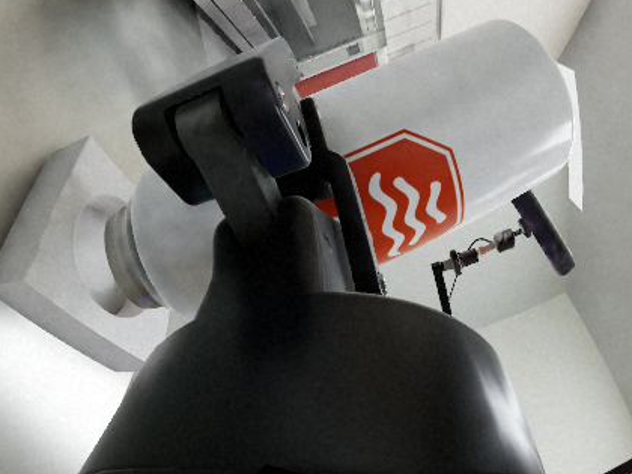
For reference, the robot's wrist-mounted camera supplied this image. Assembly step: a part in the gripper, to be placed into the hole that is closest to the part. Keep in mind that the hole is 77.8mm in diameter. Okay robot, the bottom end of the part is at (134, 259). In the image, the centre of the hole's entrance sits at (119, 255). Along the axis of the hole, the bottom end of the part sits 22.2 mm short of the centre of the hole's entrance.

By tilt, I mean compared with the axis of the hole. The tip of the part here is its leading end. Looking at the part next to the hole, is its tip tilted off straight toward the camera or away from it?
Its tip is tilted off toward the camera.

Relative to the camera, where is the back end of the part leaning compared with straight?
Away from the camera

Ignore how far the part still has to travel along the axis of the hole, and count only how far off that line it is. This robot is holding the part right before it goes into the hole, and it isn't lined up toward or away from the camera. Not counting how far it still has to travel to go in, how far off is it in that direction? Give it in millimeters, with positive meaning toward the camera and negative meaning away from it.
+16.0 mm

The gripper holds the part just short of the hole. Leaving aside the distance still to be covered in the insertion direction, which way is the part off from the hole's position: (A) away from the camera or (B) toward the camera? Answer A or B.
B

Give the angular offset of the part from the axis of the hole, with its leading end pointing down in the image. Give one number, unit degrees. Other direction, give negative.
4
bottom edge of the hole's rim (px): (137, 315)
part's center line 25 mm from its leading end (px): (173, 246)
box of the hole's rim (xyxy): [73, 194, 157, 317]
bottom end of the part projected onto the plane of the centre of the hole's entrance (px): (105, 266)
